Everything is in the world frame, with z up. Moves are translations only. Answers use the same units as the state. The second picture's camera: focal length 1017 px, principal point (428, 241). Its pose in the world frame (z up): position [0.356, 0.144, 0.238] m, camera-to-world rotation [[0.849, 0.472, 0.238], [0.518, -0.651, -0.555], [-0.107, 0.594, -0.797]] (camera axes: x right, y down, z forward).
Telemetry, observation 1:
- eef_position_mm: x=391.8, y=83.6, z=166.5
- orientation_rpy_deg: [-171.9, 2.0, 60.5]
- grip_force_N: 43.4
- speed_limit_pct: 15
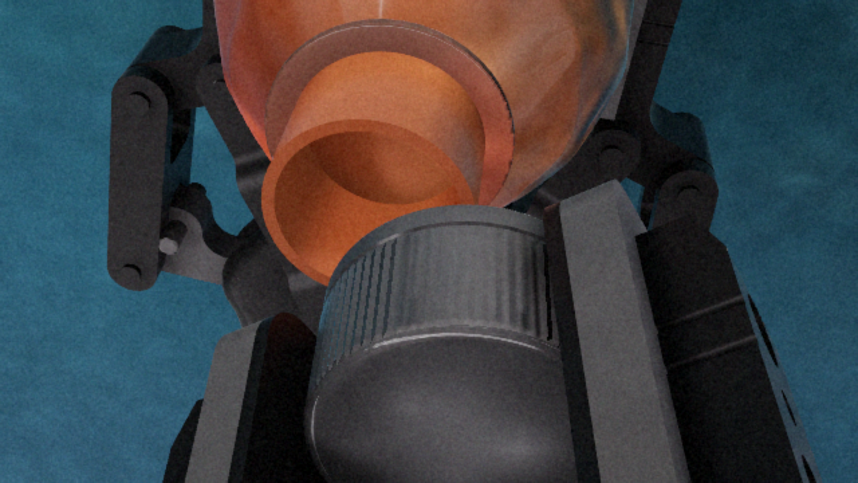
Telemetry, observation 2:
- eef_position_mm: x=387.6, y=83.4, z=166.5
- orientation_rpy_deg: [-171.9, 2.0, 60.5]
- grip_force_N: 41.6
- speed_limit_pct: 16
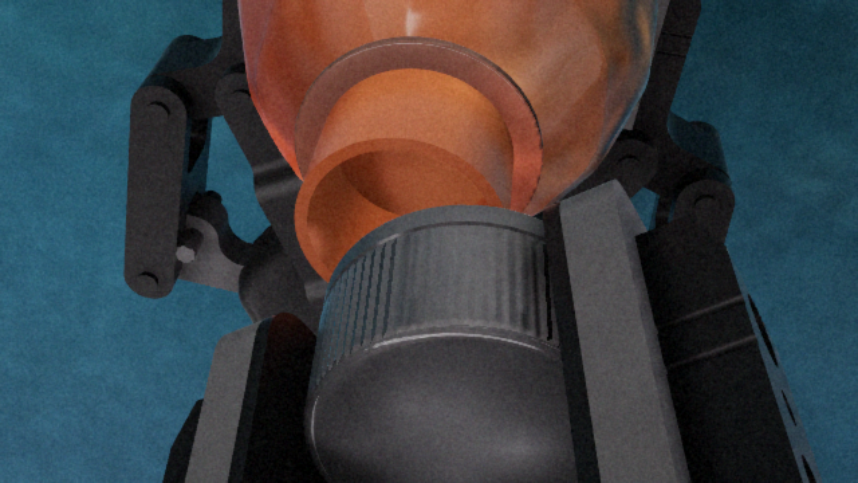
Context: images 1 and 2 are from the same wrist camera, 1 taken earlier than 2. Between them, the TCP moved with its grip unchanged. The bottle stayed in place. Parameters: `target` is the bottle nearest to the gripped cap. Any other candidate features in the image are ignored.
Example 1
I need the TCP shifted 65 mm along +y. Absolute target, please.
x=387.6, y=148.4, z=166.5
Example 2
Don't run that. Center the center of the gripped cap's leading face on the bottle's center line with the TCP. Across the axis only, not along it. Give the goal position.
x=379.9, y=78.8, z=166.5
